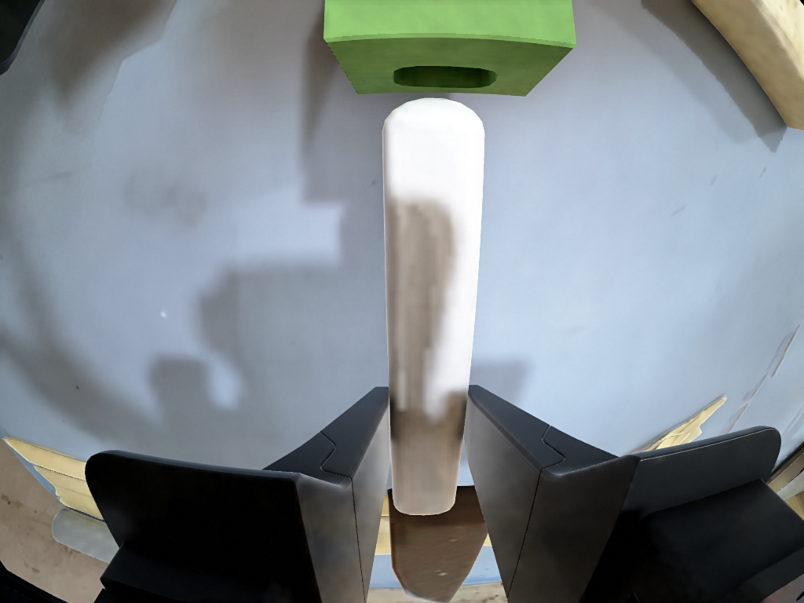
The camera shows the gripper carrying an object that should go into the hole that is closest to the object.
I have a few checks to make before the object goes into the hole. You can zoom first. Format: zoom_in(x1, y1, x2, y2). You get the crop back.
zoom_in(230, 50, 660, 480)
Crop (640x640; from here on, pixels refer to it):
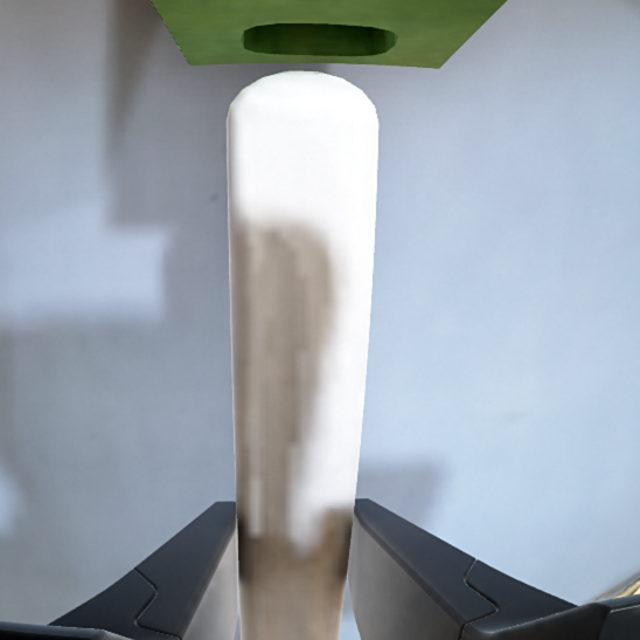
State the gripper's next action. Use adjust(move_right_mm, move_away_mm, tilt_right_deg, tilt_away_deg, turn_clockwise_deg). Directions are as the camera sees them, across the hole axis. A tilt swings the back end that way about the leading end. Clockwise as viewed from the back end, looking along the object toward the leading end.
adjust(2.3, 0.6, 1, -11, 0)
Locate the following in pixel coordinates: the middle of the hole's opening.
(319, 40)
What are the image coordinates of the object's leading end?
(302, 71)
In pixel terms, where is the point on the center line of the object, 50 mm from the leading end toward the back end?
(297, 411)
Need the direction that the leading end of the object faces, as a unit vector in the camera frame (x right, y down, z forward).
[-0.01, -0.91, -0.42]
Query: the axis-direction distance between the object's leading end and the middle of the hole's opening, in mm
4.6 mm
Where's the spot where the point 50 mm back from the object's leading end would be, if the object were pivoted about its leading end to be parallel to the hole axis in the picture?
(302, 439)
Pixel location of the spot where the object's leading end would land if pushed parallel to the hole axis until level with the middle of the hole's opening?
(301, 39)
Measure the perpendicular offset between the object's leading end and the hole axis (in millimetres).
2.4 mm
